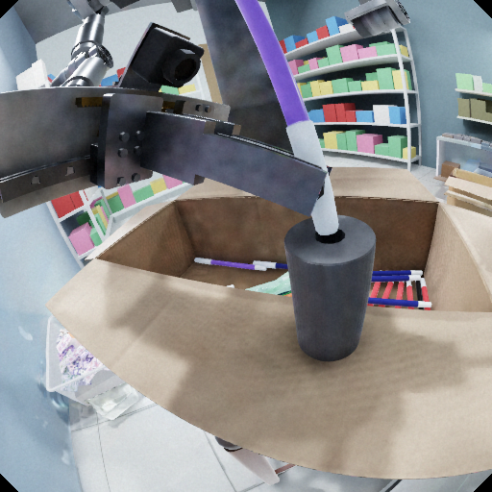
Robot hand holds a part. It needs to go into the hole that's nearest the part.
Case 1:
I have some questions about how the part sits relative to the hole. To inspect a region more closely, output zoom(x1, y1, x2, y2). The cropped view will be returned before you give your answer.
zoom(290, 180, 390, 280)
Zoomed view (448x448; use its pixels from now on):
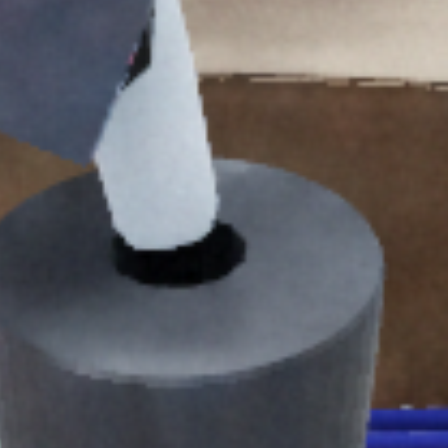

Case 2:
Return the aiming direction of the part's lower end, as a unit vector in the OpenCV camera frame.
[0.30, 0.91, 0.27]

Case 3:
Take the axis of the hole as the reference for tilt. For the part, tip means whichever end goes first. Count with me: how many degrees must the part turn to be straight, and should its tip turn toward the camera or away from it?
12 degrees, away from the camera.

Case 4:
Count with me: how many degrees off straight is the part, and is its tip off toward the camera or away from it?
12 degrees, toward the camera.

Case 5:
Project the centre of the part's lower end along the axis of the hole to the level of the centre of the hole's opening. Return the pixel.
[171, 245]

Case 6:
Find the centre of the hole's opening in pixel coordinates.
[177, 249]

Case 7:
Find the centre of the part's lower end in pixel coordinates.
[170, 234]

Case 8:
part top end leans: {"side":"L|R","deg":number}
{"side":"L","deg":9}

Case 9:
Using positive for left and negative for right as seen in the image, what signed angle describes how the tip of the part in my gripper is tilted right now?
-9°

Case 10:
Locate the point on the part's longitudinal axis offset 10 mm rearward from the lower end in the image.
[144, 117]

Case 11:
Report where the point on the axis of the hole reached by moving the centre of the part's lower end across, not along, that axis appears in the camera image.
[176, 237]
